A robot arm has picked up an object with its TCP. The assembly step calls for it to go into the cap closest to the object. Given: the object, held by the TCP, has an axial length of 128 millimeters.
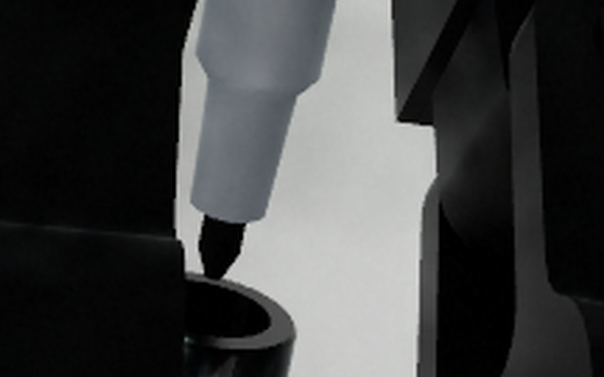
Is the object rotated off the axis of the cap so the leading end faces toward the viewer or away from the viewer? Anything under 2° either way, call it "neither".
away
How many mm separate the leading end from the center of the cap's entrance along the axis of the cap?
2.1 mm
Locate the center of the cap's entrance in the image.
[205, 307]
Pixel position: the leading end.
[213, 277]
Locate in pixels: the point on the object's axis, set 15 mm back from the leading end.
[246, 113]
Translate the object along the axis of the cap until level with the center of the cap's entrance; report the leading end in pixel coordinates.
[208, 300]
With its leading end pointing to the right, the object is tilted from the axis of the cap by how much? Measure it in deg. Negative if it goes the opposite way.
+0.2
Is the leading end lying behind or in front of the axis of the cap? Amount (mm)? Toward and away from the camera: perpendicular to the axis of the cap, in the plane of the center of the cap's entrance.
behind, 1.6 mm
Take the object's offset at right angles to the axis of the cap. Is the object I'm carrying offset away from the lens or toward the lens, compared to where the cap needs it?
It's offset away from the lens.
